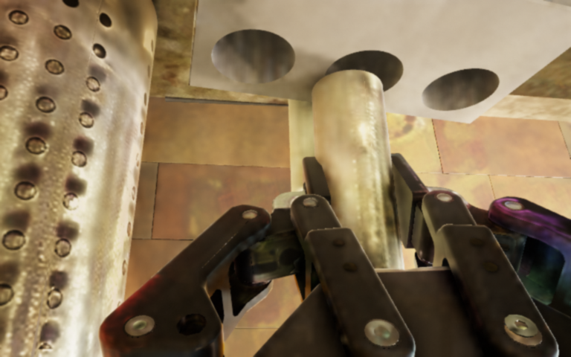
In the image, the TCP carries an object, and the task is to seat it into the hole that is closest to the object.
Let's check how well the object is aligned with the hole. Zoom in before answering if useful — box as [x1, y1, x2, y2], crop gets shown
[250, 0, 530, 280]
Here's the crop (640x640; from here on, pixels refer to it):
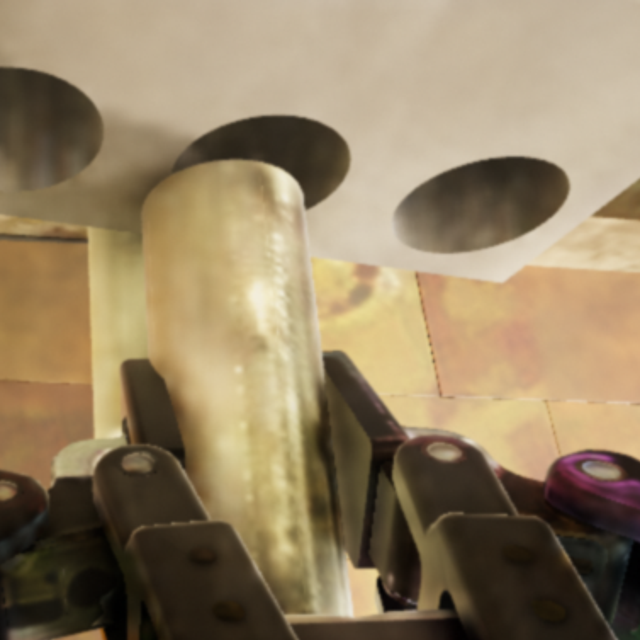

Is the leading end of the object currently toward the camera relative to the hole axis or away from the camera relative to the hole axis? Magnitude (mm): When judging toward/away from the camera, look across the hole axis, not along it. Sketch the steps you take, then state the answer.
Leading end at (221, 205), hole at (259, 174)
Gap along the axis ≈ 0.8 mm
Pushed straight in, it lands at (220, 202)
Its miss has a component of 22.0 px away from the camera
Scale that way ≈ 3.21 px/mm
Offset = 22.0 / 3.21 = 6.9 mm
Final answer: away, 6.9 mm

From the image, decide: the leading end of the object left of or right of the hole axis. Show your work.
Leading end at (221, 205), hole at (259, 174)
Gap along the axis ≈ 0.8 mm
Pushed straight in, it lands at (220, 202)
Its miss has a component of 41.0 px left
Scale that way ≈ 5.57 px/mm
Offset = 41.0 / 5.57 = 7.4 mm
Final answer: left

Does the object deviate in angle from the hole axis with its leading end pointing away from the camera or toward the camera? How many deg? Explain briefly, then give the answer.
Leading end at (221, 205)
50 mm back along its center line: (243, 461)
If it were straight, that would be at (244, 459)
The difference has a component of 2.3 px away from the camera
At about 2.0 px/mm, that's 2.3 / 2.0 = 1.2 mm
Its tail end leans asin(1.2 / 50) = 1° that way, so its leading end points toward the camera
Final answer: toward, 1 degree
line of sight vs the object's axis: 57 degrees
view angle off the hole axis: 54 degrees
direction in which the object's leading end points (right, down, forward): [-0.02, -0.93, 0.37]
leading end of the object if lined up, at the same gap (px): (259, 178)
